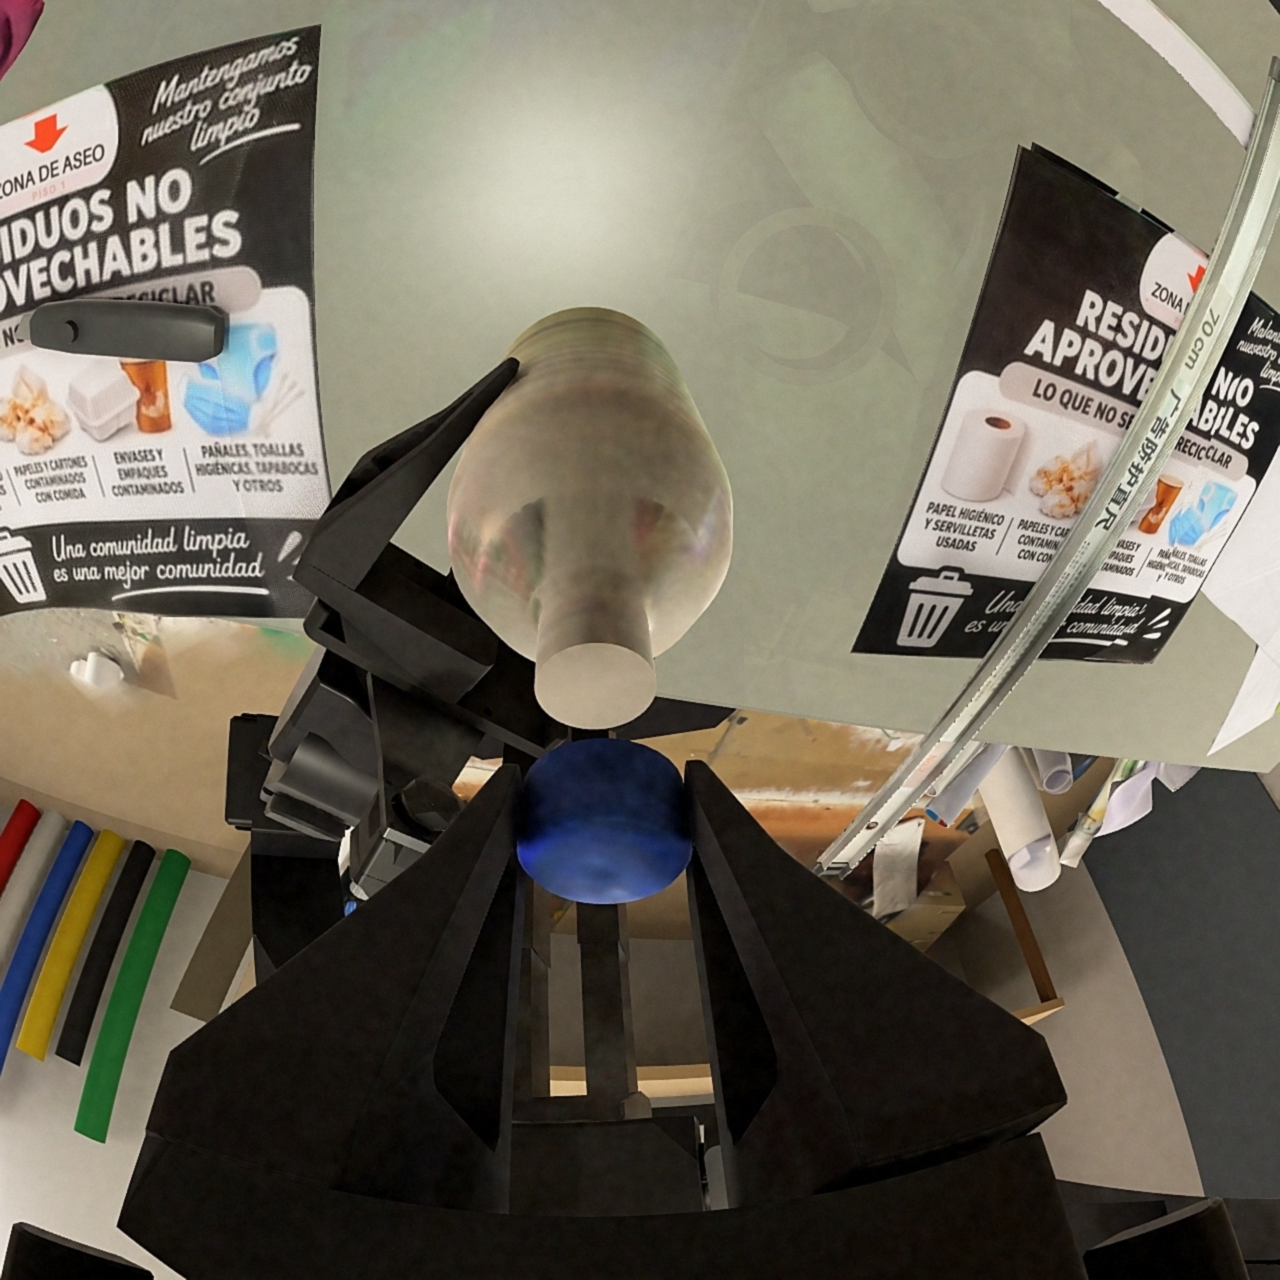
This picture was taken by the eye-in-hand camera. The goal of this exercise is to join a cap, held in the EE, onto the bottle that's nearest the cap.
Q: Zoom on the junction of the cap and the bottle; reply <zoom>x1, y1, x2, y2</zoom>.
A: <zoom>480, 580, 810, 910</zoom>
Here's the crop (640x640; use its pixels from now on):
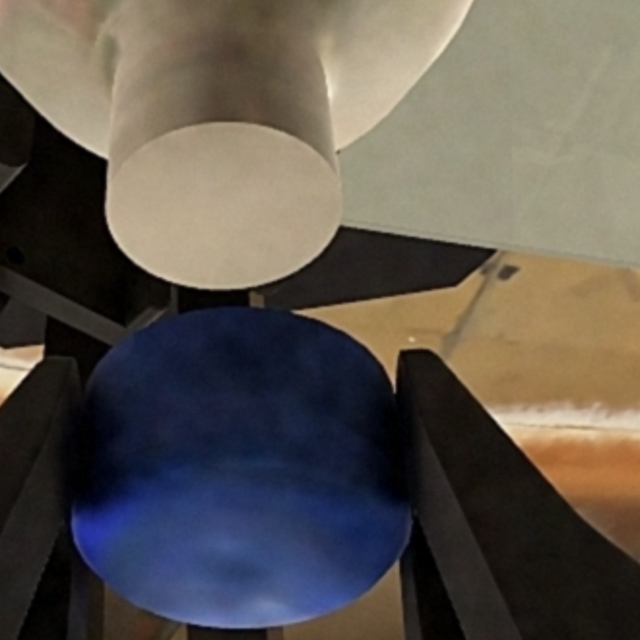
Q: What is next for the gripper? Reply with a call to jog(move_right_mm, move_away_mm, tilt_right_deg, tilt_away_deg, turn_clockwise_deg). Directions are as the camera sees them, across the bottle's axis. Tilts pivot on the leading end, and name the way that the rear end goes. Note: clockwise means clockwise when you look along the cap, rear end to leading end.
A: jog(-0.6, -3.0, 1, 5, 0)
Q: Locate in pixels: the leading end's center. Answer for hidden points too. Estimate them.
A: (239, 415)
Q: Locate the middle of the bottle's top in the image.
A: (224, 211)
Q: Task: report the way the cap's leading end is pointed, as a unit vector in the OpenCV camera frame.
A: [-0.05, -0.59, 0.81]
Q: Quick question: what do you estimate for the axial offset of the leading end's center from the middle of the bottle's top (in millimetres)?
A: 23.1 mm
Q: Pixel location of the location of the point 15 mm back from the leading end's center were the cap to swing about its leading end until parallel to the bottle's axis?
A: (247, 560)
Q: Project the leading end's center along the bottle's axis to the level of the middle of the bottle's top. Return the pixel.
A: (230, 231)
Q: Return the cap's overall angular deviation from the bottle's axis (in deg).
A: 5°
